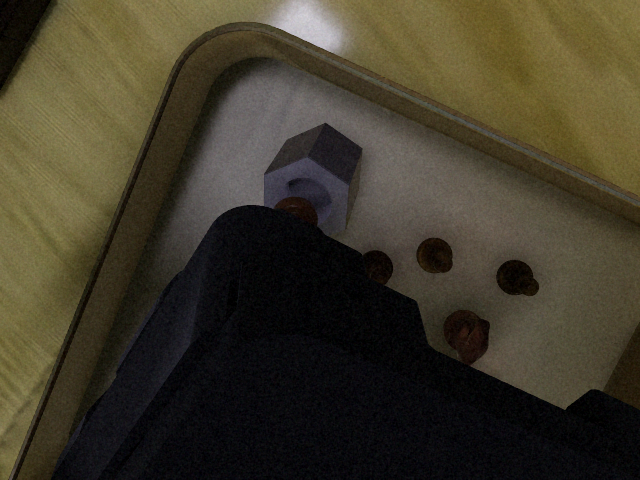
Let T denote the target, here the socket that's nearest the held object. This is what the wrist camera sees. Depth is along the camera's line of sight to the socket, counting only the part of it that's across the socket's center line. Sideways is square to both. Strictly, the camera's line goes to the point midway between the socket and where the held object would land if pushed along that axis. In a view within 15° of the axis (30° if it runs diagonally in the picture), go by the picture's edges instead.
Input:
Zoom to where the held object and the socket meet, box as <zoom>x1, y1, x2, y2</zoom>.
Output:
<zoom>230, 170, 340, 280</zoom>
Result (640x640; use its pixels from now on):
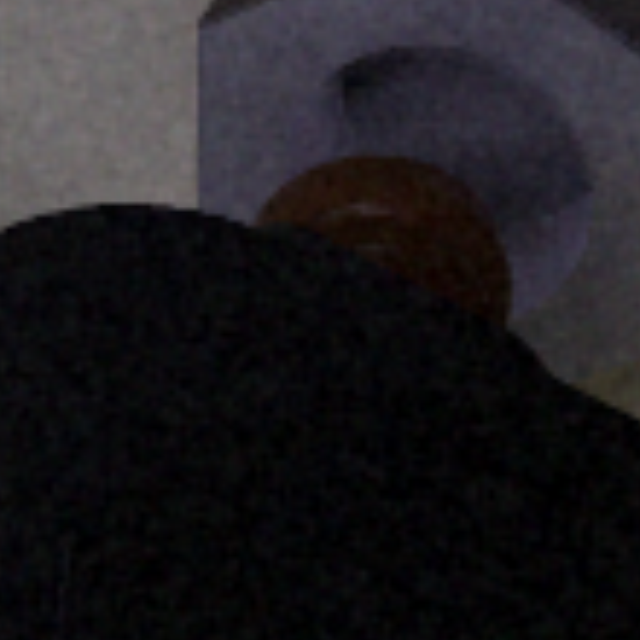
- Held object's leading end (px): [374, 263]
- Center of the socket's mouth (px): [437, 190]
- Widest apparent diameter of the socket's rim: 316 px
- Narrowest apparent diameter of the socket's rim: 276 px
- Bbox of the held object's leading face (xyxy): [240, 149, 508, 373]
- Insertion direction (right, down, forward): [0.18, -0.48, 0.86]
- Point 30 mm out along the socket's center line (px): [292, 496]
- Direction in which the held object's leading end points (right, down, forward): [-0.05, -0.58, 0.81]
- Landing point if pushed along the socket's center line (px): [388, 235]
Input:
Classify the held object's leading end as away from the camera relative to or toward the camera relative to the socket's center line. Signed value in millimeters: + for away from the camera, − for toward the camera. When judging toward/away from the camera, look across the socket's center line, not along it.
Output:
+3.5
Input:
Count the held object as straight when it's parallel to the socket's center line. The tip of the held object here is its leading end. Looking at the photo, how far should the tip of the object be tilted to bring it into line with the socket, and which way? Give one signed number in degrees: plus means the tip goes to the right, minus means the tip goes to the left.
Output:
15°
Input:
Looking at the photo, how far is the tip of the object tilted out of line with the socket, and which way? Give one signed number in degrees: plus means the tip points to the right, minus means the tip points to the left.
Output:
-15°
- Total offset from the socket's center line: 3.7 mm
